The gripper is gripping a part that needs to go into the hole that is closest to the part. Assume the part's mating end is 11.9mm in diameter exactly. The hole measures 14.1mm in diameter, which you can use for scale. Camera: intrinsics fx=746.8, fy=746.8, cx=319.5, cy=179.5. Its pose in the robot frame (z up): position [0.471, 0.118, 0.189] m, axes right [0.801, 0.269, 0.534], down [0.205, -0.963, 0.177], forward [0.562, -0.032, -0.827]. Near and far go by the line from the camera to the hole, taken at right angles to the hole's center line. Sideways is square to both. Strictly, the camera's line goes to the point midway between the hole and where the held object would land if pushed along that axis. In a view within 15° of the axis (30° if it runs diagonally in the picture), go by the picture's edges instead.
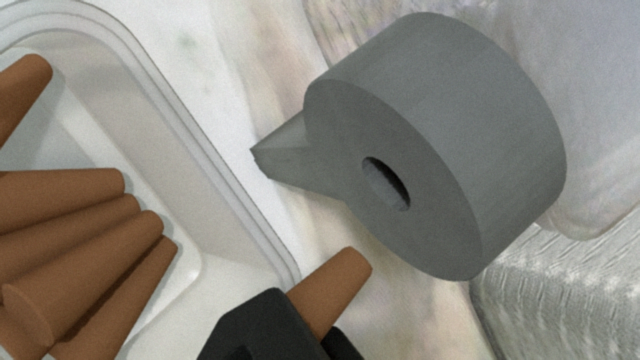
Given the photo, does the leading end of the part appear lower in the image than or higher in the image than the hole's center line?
lower
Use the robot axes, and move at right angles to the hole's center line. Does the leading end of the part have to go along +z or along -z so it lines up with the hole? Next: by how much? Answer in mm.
-z, 3.4 mm
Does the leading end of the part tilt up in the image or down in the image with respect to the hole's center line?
up
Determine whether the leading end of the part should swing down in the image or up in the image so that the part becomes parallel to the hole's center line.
down
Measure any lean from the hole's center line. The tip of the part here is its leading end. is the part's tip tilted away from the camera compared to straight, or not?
no
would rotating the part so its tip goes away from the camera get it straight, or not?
yes
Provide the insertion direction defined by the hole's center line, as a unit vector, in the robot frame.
[0.66, 0.75, 0.00]
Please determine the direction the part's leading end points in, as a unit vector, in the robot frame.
[0.52, 0.85, 0.12]
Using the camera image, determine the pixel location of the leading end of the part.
(362, 256)
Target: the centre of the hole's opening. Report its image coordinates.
(385, 184)
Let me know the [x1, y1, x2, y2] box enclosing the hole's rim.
[362, 156, 410, 211]
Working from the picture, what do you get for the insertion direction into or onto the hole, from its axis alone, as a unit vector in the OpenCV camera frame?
[0.73, -0.58, 0.35]
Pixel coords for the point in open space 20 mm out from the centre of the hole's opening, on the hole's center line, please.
(315, 242)
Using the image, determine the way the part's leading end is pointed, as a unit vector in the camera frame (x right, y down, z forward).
[0.71, -0.69, 0.16]
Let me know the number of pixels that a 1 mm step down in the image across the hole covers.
4.8
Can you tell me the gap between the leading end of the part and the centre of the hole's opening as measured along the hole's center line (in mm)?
13.9 mm
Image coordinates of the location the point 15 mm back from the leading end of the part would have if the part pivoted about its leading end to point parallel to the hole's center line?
(307, 303)
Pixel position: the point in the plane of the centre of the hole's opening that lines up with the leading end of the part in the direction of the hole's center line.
(409, 215)
